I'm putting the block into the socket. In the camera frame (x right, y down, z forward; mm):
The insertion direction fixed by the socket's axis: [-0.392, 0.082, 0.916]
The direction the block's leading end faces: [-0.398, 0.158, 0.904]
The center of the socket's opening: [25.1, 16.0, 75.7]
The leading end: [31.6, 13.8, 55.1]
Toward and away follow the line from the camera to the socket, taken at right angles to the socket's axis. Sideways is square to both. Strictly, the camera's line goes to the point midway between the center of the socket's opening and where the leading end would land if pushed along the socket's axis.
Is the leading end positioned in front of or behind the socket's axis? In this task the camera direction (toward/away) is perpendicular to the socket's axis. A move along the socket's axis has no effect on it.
in front

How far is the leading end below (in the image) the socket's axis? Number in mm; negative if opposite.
0

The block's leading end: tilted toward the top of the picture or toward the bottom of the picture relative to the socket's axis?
down
